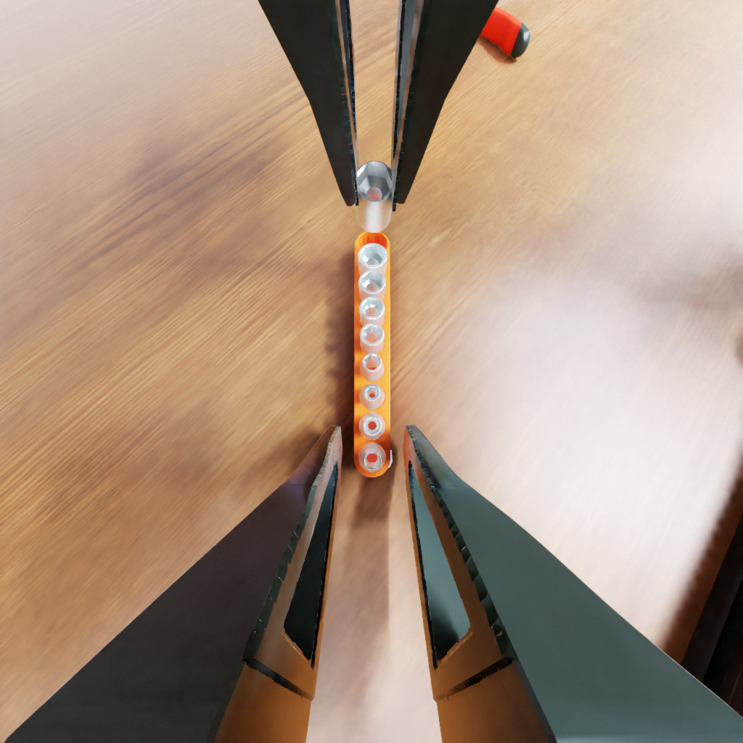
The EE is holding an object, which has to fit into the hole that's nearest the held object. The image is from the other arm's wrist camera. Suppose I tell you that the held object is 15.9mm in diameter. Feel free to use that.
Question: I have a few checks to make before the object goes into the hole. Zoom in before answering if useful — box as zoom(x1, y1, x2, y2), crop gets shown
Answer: zoom(280, 130, 440, 290)
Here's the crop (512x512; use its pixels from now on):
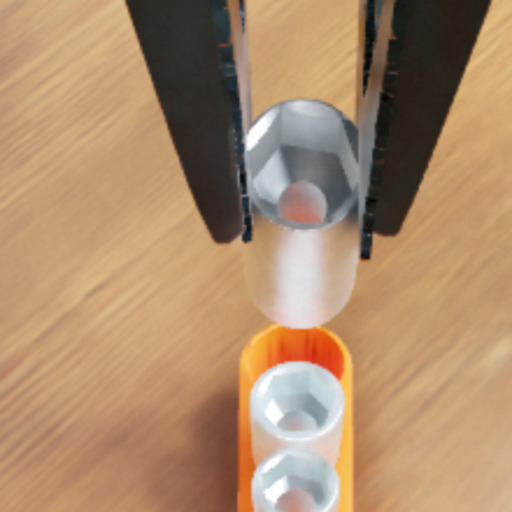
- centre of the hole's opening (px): (295, 363)
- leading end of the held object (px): (299, 274)
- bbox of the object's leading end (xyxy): [244, 217, 354, 330]
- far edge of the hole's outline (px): (296, 323)
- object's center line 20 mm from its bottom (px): (304, 167)
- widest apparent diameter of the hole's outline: 96 px
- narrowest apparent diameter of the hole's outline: 79 px
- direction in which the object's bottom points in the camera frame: [-0.02, -0.05, 1.00]
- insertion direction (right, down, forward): [0.00, 0.24, 0.97]
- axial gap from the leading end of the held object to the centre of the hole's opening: 16.7 mm
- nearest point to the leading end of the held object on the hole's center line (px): (296, 273)
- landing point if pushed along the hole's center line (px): (298, 364)
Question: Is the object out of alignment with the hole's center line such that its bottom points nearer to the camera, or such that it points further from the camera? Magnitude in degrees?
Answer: further, 17 degrees
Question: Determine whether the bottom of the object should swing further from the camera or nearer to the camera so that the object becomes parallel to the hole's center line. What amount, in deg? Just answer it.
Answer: nearer, 17 degrees
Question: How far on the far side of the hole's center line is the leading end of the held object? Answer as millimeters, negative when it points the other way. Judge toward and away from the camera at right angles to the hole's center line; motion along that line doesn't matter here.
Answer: -0.3
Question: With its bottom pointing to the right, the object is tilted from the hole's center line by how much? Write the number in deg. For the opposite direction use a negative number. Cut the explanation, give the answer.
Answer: -1
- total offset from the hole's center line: 0.6 mm
